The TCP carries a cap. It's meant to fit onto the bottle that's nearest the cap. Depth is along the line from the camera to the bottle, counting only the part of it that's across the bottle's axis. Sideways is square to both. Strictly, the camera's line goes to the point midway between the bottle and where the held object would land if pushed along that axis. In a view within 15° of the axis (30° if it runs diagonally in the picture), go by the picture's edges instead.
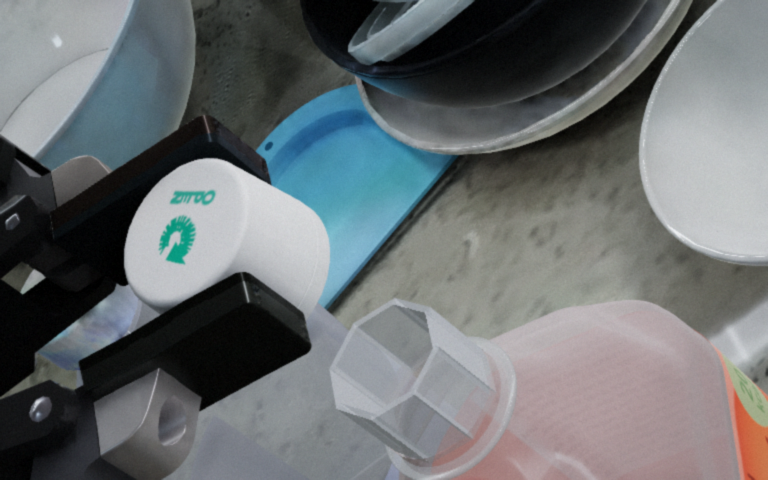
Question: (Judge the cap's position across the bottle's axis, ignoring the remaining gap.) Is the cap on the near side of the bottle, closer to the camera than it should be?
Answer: No

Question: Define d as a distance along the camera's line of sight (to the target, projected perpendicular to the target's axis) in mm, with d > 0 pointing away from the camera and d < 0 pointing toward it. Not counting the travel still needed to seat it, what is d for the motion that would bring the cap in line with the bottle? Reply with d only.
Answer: -4.5

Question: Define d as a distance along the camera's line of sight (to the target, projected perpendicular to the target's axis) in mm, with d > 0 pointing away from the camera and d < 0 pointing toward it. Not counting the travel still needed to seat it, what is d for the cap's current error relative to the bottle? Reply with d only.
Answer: 4.5

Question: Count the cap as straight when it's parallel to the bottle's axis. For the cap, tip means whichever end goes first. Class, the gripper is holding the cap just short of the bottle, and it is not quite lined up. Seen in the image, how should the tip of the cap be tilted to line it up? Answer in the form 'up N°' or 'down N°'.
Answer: down 4°

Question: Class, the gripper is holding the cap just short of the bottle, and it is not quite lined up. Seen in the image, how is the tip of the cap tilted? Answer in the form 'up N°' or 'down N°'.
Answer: up 4°

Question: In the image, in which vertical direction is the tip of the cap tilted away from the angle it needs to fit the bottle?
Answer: Up

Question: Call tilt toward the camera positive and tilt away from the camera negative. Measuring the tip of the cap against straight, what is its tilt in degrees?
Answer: -5°
